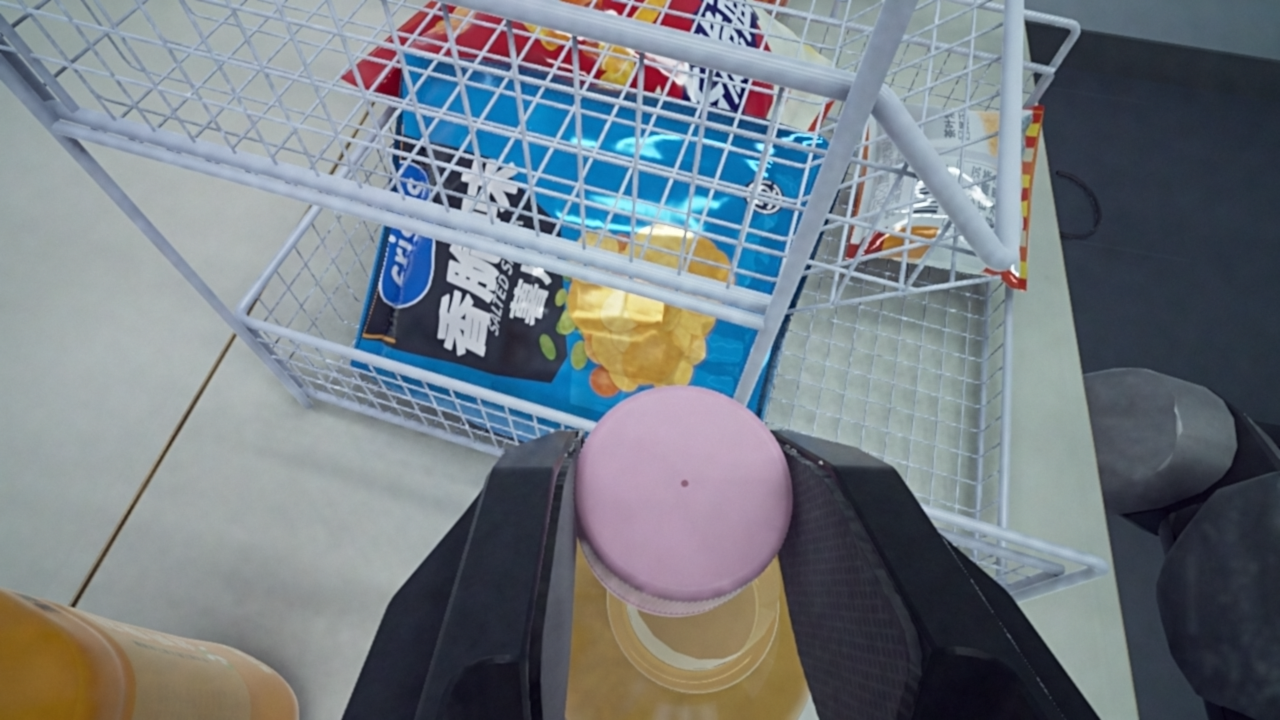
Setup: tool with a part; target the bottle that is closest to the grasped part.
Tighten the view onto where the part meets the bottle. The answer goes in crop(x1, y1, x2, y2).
crop(480, 350, 840, 710)
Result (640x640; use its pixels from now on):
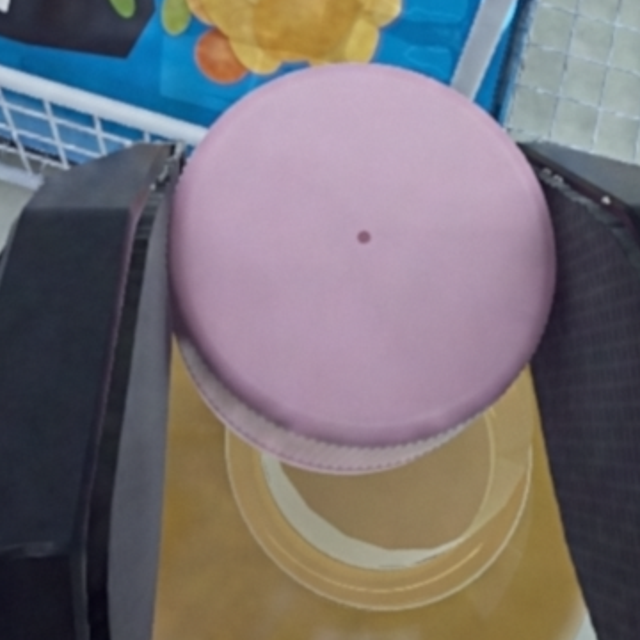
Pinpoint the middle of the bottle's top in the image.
[400, 404]
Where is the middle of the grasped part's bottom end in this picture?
[341, 293]
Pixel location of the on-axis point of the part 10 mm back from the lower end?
[352, 264]
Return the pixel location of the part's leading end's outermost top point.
[338, 133]
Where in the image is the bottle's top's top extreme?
[393, 272]
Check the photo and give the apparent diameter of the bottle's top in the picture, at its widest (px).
282
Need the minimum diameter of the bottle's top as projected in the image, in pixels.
261
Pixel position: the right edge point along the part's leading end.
[508, 295]
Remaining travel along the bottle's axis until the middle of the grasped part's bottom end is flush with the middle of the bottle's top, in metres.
Hard to tell when looking along the axis: probably 0.005 to 0.017 m. A look from the side would help.
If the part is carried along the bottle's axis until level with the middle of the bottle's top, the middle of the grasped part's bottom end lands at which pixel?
[332, 321]
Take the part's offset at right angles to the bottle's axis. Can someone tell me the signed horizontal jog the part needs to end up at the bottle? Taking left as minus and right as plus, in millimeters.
+6 mm
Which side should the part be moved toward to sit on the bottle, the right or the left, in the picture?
right
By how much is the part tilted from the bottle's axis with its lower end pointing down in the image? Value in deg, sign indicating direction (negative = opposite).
-4
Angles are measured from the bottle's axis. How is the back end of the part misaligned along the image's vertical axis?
Tilted down
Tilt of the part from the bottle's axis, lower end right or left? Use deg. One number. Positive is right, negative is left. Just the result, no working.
0
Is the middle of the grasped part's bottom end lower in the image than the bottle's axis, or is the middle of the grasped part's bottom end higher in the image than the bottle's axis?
higher
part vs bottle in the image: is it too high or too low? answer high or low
high
